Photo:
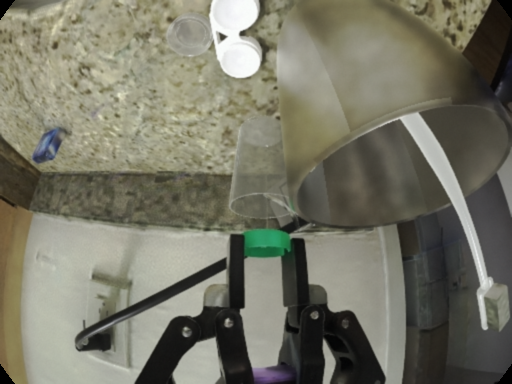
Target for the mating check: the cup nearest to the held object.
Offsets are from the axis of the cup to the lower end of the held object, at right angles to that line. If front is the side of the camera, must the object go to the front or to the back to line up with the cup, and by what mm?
To the back, 31.0 mm.

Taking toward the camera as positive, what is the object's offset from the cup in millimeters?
31.0 mm

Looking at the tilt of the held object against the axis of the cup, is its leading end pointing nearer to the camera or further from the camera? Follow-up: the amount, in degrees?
further, 4°

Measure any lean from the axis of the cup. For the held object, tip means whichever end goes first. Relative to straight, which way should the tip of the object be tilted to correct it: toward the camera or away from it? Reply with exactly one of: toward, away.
toward

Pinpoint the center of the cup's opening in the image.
(263, 207)

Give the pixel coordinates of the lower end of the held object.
(263, 236)

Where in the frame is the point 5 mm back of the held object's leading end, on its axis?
(264, 245)

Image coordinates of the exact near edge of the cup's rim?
(263, 194)

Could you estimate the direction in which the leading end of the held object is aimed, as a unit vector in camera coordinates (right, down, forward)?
[0.01, -0.87, 0.48]

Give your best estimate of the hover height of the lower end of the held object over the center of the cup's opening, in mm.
30.0 mm

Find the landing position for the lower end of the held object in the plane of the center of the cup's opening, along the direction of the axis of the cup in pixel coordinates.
(263, 190)

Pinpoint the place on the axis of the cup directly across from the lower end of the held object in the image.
(263, 246)
